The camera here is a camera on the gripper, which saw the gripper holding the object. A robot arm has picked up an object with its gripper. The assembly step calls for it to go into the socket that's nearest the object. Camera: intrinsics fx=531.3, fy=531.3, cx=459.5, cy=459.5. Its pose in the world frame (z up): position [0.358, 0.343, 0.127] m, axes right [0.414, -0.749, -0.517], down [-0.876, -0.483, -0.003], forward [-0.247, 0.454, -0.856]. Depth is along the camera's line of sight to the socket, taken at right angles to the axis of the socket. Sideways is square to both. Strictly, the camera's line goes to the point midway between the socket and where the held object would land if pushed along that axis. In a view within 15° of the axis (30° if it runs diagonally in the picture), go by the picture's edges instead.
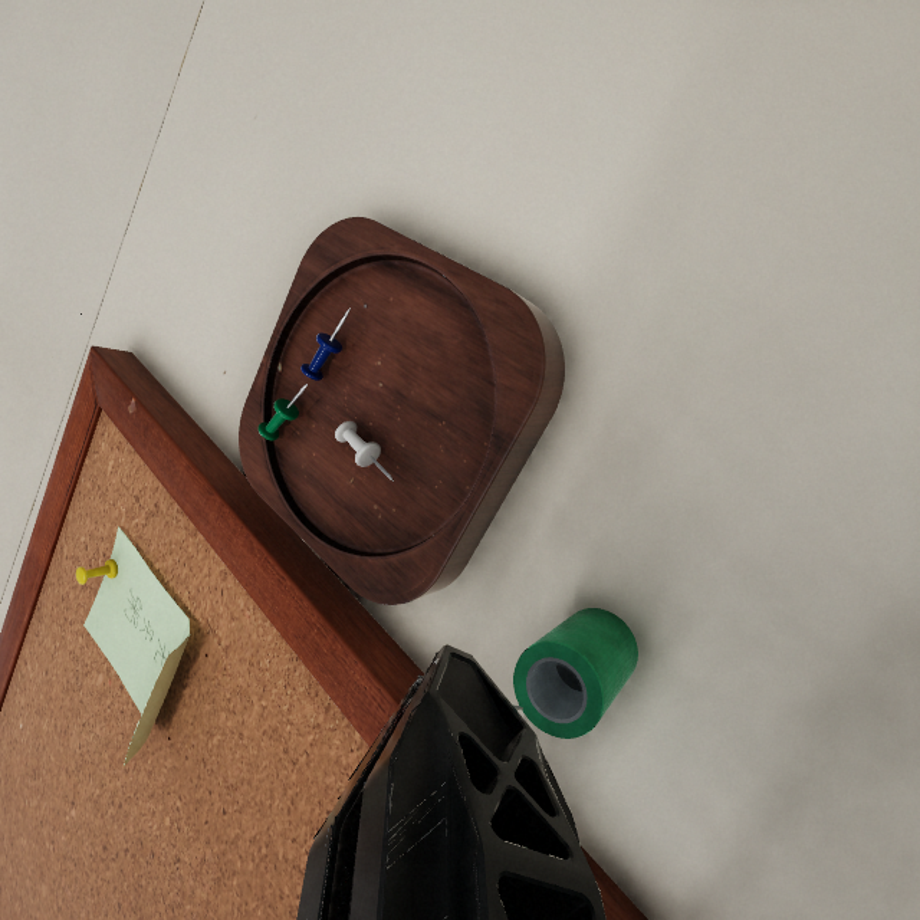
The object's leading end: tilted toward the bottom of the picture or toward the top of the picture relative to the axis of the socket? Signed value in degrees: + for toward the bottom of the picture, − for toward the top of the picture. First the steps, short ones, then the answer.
Leading end at [523, 708]
10 mm back along its center line: [485, 706]
If it were straight, that would be at [500, 730]
The difference has a component of 27.6 px toward the top of the picture
At about 5.98 px/mm, that's 27.6 / 5.98 = 4.6 mm
Its back end leans asin(4.6 / 10) = 27° that way, so its leading end points toward the bottom of the picture
Answer: 27
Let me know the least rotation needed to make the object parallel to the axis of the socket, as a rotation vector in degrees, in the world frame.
[27, -5, 0]
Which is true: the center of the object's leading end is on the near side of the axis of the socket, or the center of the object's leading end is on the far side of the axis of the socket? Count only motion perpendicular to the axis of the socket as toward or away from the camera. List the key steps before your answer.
Leading end at [523, 708], socket at [555, 690]
Gap along the axis ≈ 4.0 mm
Pushed straight in, it lands at [531, 700]
Its miss has a component of 24.7 px to the far side
Scale that way ≈ 4.36 px/mm
Offset = 24.7 / 4.36 = 5.7 mm
Answer: Far side
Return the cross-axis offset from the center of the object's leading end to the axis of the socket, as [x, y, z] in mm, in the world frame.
[5.2, -2.9, 0.0]
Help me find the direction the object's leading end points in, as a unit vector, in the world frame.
[-0.09, -0.45, -0.89]
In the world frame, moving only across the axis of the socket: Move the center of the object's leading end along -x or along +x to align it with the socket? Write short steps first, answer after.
Move toward the bottom of the picture ≈ 1.7 mm, along [-0.21, -0.98, 0.00]
Move to the far side ≈ -5.7 mm, along [-0.98, 0.21, 0.00]
x: 1.7 × -0.21 + -5.7 × -0.98 = 5.2 mm
Answer: +x
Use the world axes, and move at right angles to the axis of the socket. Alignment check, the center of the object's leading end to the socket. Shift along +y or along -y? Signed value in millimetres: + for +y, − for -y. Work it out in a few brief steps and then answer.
Move toward the bottom of the picture ≈ 1.7 mm, along [-0.21, -0.98, 0.00]
Move to the far side ≈ -5.7 mm, along [-0.98, 0.21, 0.00]
y: 1.7 × -0.98 + -5.7 × 0.21 = -2.9 mm
Answer: -2.9
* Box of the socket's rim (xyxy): [529, 661, 583, 719]
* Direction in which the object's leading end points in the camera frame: [0.76, 0.30, 0.58]
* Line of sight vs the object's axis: 43°
